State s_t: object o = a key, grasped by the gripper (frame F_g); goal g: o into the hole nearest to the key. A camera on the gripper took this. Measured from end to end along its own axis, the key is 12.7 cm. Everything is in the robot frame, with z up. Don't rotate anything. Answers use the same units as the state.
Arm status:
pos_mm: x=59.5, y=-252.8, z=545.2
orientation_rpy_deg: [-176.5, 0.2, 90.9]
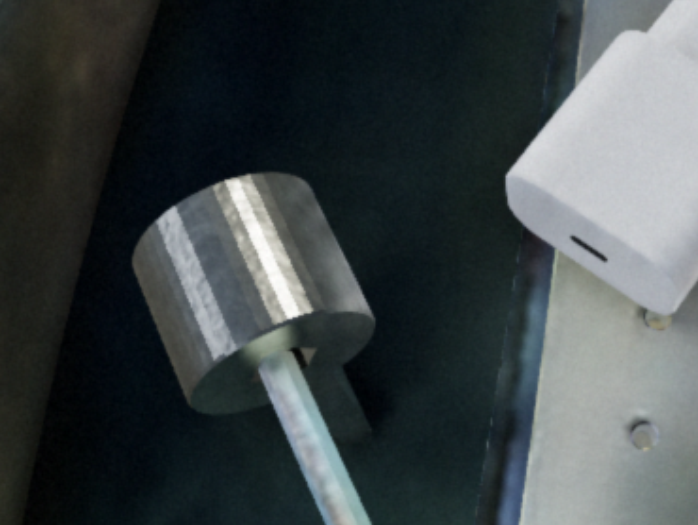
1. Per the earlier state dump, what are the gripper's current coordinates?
x=59.5, y=-252.8, z=545.2
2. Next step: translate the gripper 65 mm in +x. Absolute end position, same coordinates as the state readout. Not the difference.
x=124.5, y=-252.8, z=545.2
